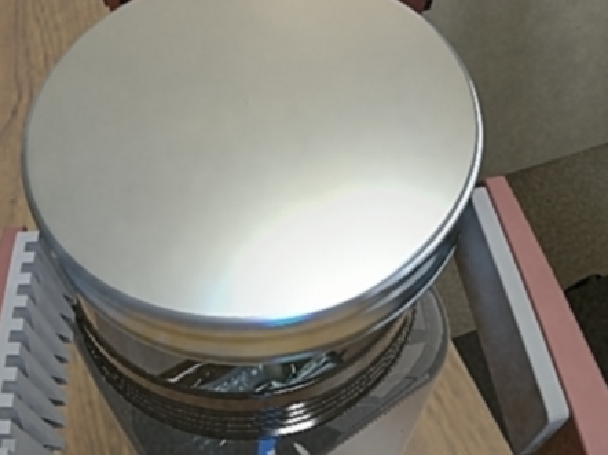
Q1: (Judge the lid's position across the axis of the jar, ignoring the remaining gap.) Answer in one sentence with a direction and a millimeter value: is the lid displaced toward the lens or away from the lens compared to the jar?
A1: It is displaced 2 mm away from the lens.

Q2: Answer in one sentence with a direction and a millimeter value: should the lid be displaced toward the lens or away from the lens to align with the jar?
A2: It should be displaced 2 mm toward the lens.

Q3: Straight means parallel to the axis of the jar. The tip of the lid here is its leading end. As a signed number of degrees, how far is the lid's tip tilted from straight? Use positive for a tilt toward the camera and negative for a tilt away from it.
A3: -7°

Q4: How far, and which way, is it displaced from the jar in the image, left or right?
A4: 4 mm right

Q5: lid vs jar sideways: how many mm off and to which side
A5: 4 mm, right

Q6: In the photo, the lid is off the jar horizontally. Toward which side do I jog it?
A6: The left side

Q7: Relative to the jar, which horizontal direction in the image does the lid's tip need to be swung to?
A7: Left
